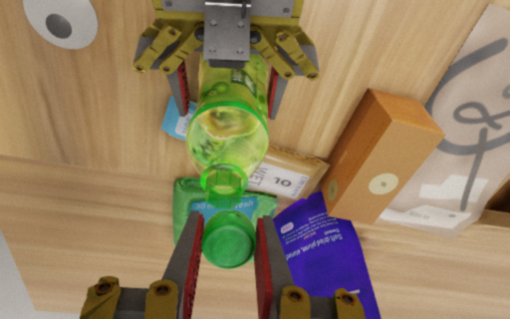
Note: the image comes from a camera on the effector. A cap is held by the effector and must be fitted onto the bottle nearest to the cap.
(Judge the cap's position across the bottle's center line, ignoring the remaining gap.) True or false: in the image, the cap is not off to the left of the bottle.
True

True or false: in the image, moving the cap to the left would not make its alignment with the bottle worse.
True

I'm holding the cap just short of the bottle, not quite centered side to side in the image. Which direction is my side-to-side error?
Rightward.

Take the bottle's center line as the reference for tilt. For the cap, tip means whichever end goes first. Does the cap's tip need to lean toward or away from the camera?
It needs to lean toward the camera.

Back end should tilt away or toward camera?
away

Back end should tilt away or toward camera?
away
